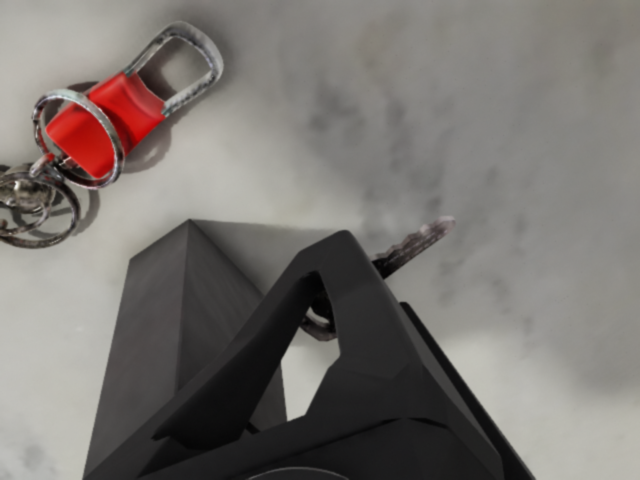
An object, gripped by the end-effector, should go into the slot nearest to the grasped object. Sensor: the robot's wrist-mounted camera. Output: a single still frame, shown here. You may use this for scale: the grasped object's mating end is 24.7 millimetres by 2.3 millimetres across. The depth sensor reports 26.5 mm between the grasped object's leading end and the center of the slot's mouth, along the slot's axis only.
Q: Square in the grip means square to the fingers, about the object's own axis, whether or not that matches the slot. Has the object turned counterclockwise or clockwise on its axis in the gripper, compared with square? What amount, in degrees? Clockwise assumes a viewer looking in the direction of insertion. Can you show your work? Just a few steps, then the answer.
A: Across its leading end, its midline runs from (276, 302) to (315, 341)
Square in the fingers, that would run from (276, 301) to (315, 342)
So it's rolled about 2° counterclockwise
Answer: 2° counterclockwise
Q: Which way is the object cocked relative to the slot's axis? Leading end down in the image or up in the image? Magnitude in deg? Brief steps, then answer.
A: Leading end at (296, 322)
30 mm back along its center line: (398, 256)
If it were straight, that would be at (399, 259)
The difference has a component of 3.3 px up in the image
At about 4.22 px/mm, that's 3.3 / 4.22 = 0.8 mm
Its rear end leans asin(0.8 / 30) = 2° that way, so its leading end points down in the image
Answer: 2° down
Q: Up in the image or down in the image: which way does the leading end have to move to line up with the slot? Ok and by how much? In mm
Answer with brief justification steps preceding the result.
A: Leading end at (296, 322), slot at (237, 416)
Gap along the axis ≈ 26.5 mm
Pushed straight in, it lands at (211, 374)
Its miss has a component of 48.8 px up in the image
Scale that way ≈ 3.96 px/mm
Offset = 48.8 / 3.96 = 12.3 mm
Answer: 12.3 mm down
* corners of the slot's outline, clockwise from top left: (204, 383), (267, 437), (267, 447), (203, 393)
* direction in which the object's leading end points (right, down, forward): [-0.81, 0.55, 0.19]
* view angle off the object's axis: 73°
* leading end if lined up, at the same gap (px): (322, 365)
